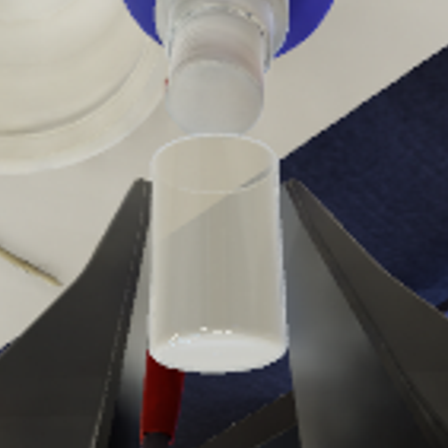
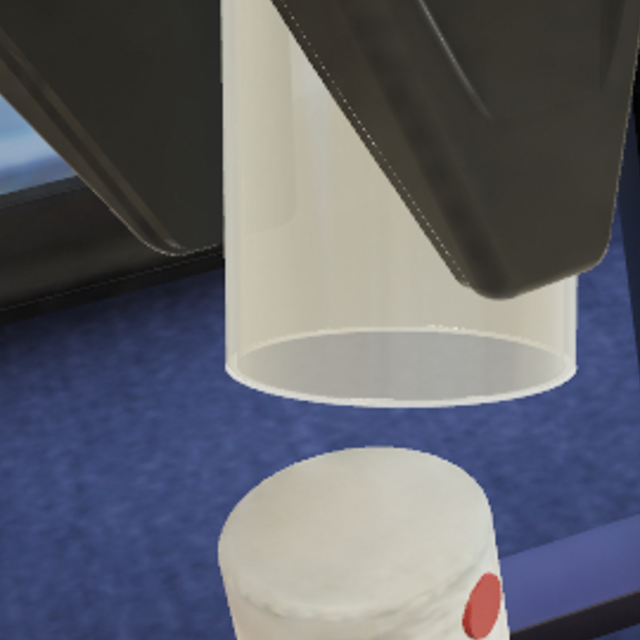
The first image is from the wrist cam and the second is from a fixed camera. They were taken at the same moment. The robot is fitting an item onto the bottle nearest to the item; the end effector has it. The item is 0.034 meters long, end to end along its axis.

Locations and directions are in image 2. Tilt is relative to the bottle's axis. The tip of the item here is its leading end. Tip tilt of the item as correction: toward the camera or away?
As correction, the tip should be tilted 20° away from the camera.
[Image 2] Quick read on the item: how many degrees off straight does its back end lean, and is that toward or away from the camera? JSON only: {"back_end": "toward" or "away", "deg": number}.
{"back_end": "away", "deg": 20}
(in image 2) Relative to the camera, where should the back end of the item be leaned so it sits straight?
Toward the camera
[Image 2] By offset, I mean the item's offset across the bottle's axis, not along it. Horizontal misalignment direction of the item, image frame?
right
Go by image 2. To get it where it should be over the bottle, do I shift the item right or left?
left
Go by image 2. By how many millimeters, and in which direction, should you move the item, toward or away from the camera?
7 mm toward the camera
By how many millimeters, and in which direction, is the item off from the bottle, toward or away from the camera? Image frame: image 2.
7 mm away from the camera
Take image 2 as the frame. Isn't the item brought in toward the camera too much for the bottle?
No
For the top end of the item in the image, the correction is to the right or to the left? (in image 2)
left
